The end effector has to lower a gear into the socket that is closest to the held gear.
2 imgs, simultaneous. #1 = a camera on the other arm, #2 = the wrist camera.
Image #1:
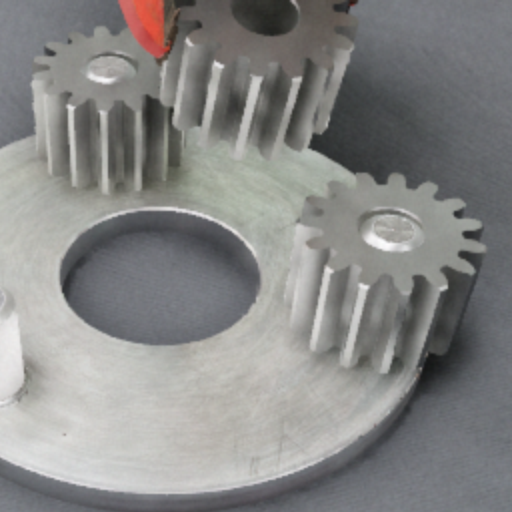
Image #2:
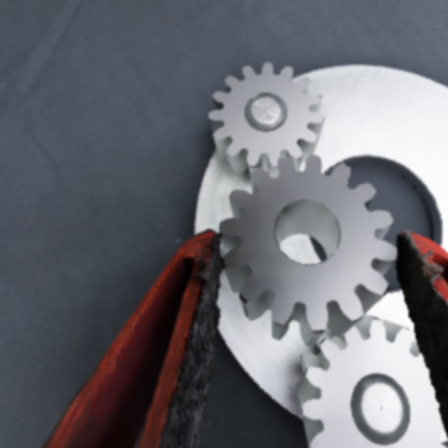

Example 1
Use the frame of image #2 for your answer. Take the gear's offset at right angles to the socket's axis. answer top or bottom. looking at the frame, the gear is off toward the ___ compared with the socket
bottom
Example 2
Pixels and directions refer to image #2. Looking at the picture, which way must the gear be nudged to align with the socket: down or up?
Up
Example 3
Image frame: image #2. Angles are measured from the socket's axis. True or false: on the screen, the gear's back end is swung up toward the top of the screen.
True
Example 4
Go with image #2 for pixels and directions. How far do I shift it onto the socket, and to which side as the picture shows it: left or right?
30.4 mm to the right
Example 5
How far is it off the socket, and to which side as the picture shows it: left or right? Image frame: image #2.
30.4 mm to the left
